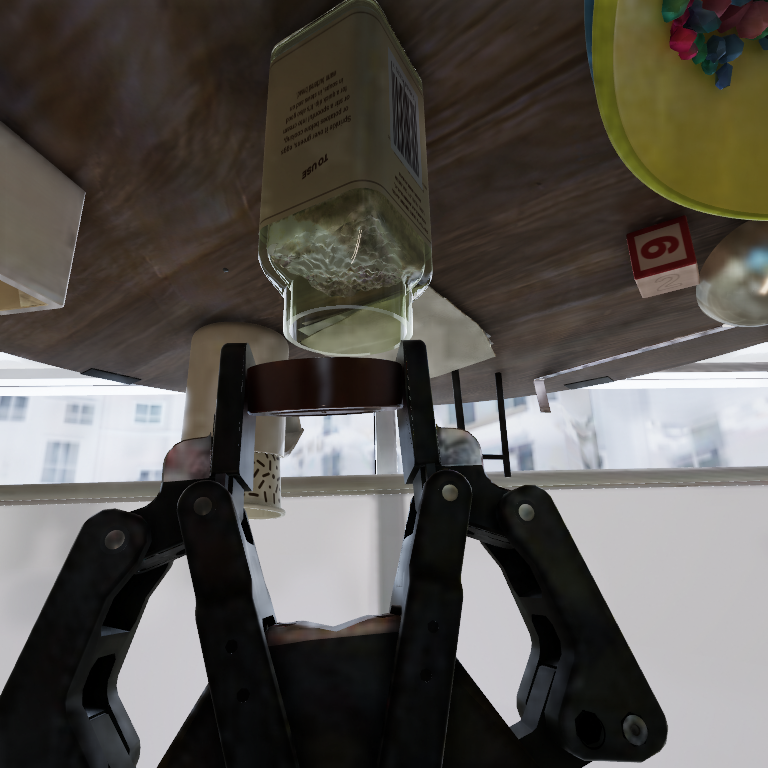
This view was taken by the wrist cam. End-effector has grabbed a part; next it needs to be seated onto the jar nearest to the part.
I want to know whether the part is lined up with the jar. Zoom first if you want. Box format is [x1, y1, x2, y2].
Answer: [150, 150, 510, 510]
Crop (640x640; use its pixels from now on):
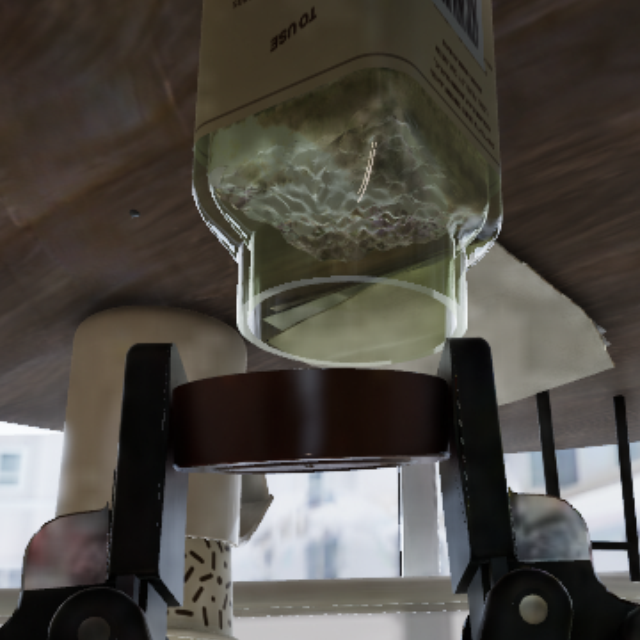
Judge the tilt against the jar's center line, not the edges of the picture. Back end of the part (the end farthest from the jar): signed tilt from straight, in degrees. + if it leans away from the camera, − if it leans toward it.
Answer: 11°
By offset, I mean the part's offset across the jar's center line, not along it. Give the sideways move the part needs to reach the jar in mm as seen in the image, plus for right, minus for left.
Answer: +6.7 mm
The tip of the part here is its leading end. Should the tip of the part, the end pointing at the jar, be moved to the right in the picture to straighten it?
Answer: Yes
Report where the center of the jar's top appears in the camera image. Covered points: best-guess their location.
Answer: (353, 327)
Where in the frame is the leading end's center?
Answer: (312, 389)
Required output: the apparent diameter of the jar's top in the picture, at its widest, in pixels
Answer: 231 px
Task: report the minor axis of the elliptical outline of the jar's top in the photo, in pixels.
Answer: 91 px
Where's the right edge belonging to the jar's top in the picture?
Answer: (467, 329)
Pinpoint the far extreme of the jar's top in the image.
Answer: (350, 366)
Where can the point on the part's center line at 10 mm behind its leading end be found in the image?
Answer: (314, 450)
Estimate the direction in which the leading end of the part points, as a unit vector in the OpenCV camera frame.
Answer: [-0.05, -0.99, 0.10]
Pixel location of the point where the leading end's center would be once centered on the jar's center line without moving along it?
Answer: (353, 390)
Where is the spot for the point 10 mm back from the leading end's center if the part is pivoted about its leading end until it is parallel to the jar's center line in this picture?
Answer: (311, 449)
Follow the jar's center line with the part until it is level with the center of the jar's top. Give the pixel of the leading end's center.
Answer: (313, 326)
